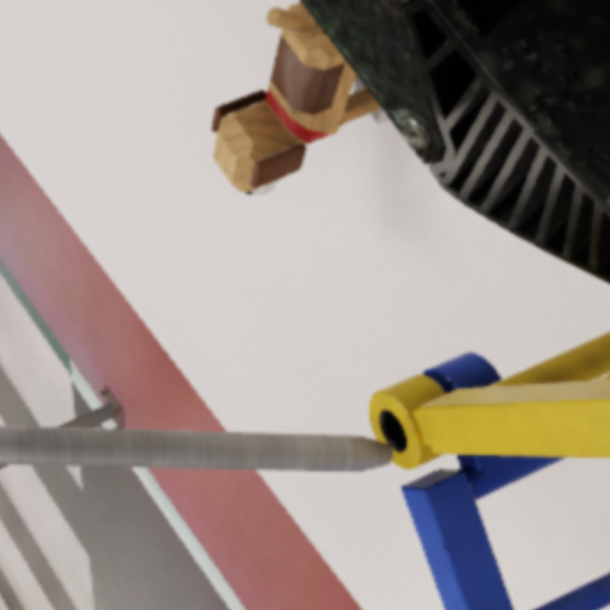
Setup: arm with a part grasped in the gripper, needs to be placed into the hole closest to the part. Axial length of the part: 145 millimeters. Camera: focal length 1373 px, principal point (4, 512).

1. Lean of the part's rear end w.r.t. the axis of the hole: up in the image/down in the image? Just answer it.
up
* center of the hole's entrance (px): (392, 431)
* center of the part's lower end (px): (387, 454)
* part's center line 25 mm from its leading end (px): (243, 451)
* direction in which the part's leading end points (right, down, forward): [0.98, 0.01, 0.20]
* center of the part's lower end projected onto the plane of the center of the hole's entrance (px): (399, 449)
